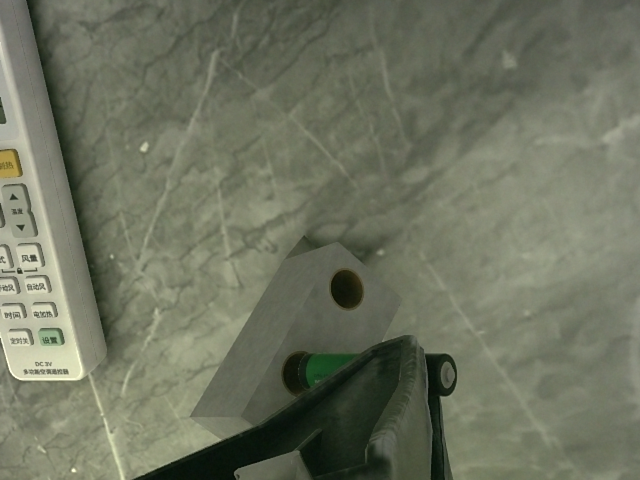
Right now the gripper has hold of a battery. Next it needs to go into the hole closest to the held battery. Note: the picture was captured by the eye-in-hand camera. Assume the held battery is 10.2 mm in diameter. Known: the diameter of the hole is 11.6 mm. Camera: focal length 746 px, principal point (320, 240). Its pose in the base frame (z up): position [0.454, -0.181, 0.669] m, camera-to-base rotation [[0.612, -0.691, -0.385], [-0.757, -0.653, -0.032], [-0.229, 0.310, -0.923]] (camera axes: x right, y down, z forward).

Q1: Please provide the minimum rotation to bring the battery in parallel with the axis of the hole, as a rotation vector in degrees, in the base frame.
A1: [-11, -9, 11]

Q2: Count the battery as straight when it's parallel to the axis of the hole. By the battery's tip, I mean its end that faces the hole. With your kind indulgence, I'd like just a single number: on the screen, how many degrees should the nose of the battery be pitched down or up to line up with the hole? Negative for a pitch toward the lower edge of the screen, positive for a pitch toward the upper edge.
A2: -5°

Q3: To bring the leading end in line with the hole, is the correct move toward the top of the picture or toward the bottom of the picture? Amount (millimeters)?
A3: down, 0.5 mm

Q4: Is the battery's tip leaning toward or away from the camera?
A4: It's leaning toward the camera.

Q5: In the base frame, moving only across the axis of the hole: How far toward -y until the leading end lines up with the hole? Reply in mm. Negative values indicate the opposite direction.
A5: 0.6

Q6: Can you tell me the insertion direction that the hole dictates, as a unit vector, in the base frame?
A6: [-0.78, 0.26, -0.57]

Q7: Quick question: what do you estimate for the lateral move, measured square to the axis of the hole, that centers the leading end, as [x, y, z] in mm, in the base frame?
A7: [-0.2, -0.6, 0.0]
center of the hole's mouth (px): (301, 374)
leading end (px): (308, 371)
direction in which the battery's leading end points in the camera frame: [-0.77, 0.09, 0.63]
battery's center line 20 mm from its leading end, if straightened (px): (350, 367)
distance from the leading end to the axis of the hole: 0.6 mm
